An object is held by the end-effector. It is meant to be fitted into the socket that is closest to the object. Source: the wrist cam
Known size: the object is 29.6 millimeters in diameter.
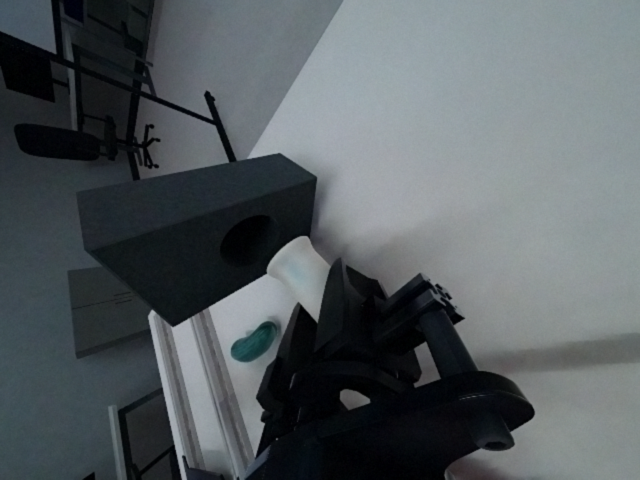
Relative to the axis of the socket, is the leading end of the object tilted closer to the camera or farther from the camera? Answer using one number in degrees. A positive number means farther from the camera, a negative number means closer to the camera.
-13

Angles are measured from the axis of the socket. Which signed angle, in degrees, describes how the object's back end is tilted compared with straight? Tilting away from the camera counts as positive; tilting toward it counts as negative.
+13°

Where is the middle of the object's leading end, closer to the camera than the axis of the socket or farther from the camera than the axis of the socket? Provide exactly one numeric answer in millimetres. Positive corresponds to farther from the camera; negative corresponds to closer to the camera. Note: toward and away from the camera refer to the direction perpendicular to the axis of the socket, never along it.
12.1

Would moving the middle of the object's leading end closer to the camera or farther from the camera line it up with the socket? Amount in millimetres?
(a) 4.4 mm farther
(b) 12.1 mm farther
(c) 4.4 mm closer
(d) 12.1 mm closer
d
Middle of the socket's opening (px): (253, 242)
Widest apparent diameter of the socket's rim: 66 px
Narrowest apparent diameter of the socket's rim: 43 px
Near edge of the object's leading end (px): (282, 246)
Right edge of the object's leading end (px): (307, 237)
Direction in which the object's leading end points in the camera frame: [-0.69, -0.68, 0.25]
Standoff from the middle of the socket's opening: 12.5 mm
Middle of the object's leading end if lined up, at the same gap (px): (265, 257)
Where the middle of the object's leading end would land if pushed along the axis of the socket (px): (275, 241)
